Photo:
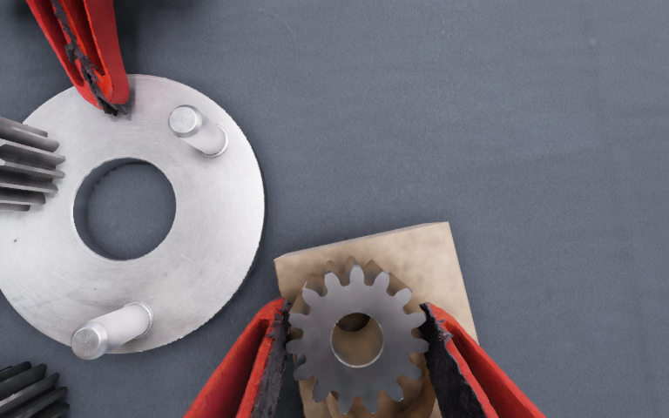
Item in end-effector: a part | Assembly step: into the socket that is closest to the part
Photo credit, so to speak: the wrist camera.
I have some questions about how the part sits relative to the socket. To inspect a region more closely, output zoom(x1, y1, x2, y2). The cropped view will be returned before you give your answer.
zoom(200, 68, 550, 418)
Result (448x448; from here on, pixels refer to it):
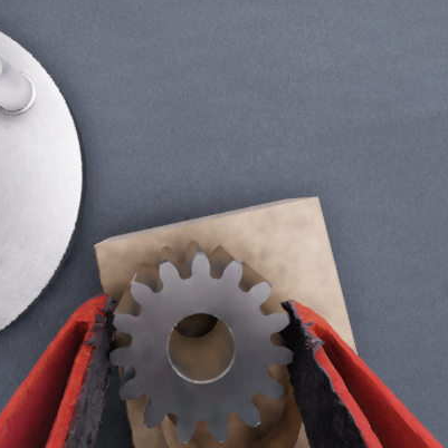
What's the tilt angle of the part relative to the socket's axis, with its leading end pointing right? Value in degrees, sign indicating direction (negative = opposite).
0.0
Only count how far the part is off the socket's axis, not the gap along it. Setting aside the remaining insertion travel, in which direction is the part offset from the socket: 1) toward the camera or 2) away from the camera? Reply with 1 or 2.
1
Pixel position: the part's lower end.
(193, 311)
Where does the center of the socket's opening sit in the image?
(231, 406)
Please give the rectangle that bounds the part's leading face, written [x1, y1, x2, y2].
[123, 240, 264, 384]
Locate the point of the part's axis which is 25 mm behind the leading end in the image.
(201, 347)
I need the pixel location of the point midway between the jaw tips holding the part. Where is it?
(195, 319)
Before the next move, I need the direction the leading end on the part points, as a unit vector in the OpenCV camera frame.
[-0.01, 0.06, 1.00]
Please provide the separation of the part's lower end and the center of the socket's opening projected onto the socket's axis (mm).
2.8 mm
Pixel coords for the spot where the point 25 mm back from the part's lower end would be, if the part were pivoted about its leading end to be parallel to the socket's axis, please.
(200, 345)
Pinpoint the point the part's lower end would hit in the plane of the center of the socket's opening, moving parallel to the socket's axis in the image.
(193, 309)
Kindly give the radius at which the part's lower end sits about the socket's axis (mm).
30.7 mm
